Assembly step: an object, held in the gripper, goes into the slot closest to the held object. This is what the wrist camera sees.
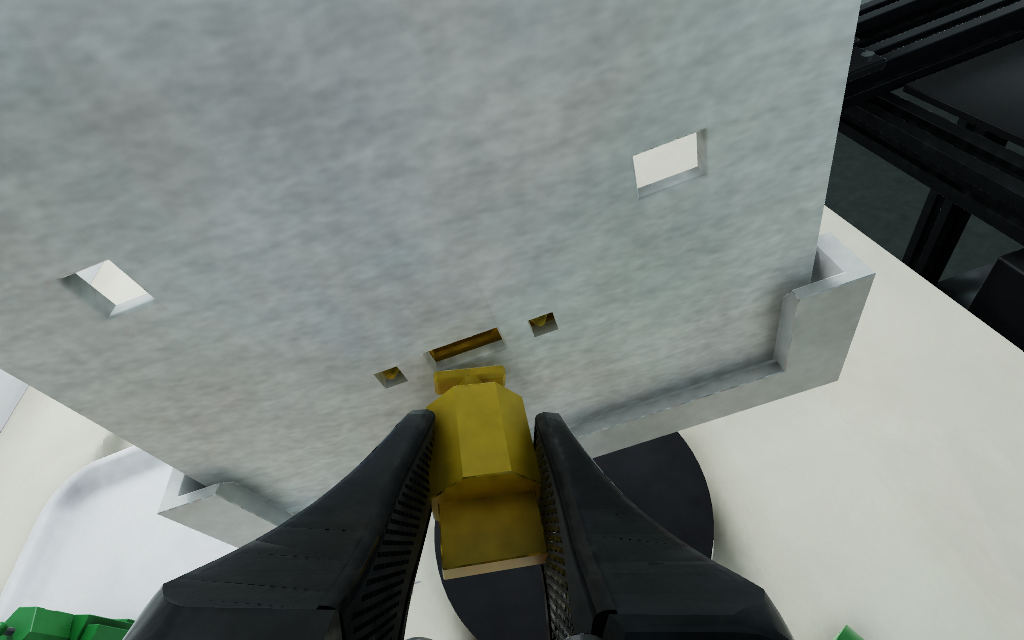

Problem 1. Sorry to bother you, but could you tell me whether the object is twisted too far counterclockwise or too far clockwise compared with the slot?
Clockwise

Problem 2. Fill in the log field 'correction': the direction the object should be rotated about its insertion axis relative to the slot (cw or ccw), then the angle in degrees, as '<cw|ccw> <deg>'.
ccw 20.3

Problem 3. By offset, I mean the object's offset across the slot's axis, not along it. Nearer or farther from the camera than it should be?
farther
